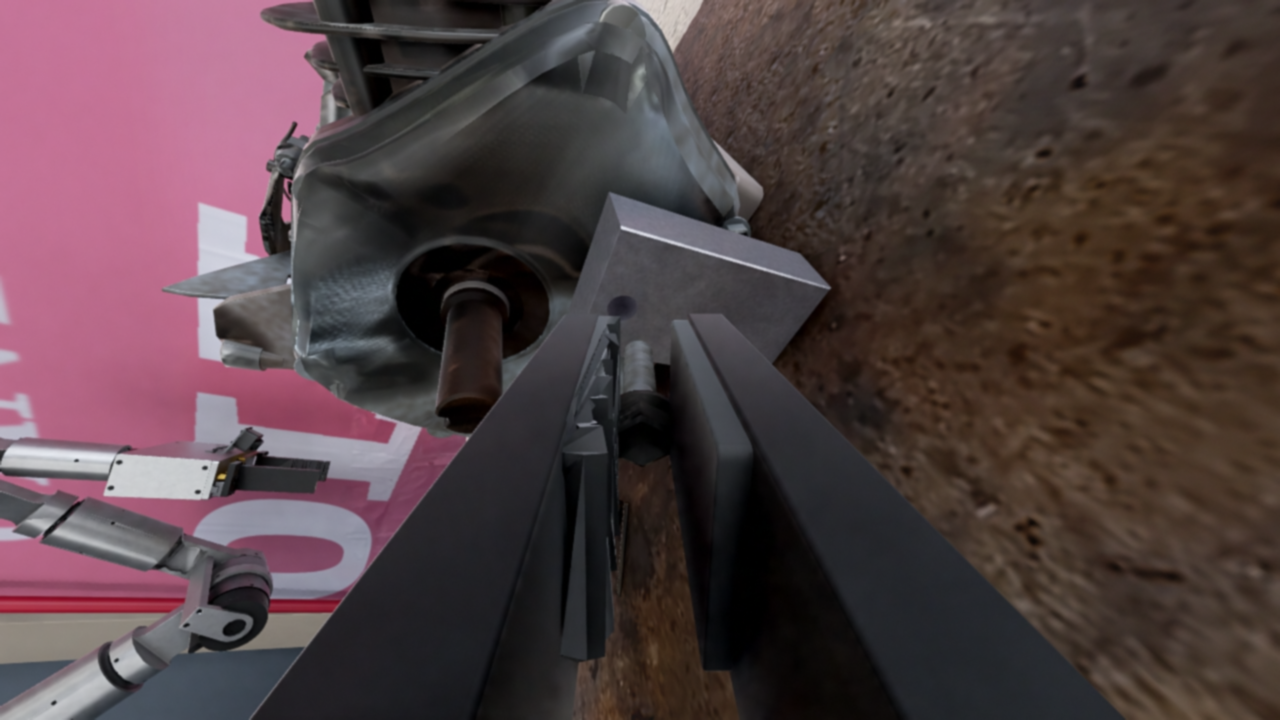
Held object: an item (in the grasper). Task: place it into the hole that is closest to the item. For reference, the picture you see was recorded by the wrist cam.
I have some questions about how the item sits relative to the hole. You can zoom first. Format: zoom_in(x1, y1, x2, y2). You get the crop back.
zoom_in(490, 220, 720, 450)
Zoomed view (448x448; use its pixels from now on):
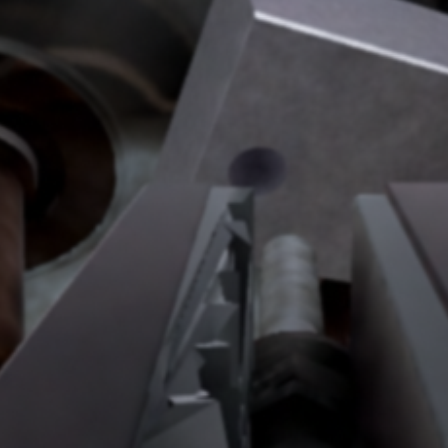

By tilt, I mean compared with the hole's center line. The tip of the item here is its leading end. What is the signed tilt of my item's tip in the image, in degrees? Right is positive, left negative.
6°
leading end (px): x=288, y=260

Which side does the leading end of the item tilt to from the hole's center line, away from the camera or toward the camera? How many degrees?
away, 17°

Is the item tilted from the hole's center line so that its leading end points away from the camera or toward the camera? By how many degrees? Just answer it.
away, 17°
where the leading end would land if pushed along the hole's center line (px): x=263, y=170

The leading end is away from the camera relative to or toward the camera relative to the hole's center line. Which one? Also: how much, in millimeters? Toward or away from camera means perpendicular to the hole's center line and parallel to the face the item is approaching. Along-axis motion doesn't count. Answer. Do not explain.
0 mm

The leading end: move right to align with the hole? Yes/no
no

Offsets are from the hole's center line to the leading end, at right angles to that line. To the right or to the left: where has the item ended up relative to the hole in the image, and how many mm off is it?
To the right, 1 mm
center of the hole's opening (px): x=258, y=172
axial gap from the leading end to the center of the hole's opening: 21 mm
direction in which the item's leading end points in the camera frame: [-0.02, -0.48, 0.88]
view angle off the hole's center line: 38°
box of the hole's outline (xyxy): [227, 147, 288, 196]
